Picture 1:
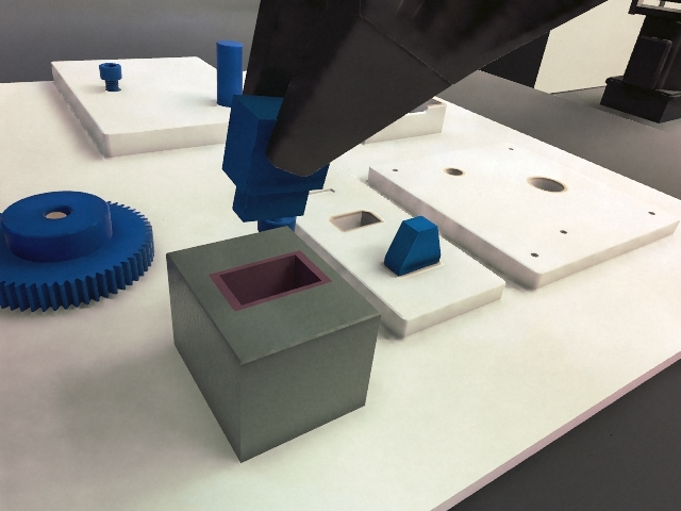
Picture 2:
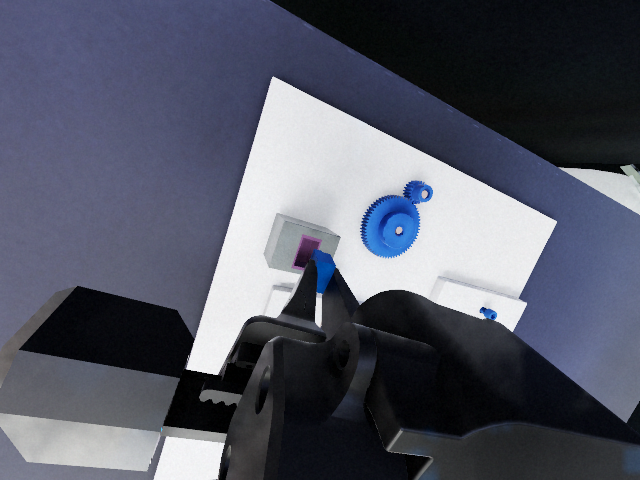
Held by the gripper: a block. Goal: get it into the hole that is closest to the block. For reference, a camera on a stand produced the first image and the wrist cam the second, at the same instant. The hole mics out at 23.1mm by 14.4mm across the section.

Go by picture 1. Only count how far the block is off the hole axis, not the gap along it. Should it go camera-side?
No.
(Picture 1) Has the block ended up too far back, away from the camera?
No
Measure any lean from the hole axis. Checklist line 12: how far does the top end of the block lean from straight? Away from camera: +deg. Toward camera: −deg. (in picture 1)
-3°
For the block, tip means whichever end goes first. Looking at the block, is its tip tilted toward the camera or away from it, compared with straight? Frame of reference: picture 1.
away
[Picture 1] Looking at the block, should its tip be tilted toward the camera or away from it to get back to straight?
toward
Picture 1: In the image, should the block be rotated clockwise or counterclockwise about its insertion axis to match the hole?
clockwise
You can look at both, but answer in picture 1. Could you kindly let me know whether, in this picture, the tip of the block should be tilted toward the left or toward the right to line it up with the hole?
The tip should be tilted toward the right.
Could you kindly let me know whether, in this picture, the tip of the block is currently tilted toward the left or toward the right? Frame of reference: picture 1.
The tip is tilted toward the left.
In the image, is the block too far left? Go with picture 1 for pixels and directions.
Yes
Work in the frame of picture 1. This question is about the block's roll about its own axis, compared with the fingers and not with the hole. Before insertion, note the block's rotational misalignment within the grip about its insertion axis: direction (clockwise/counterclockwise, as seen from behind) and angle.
Counterclockwise, 5°
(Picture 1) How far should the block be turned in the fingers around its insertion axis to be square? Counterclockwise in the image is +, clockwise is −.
-5°
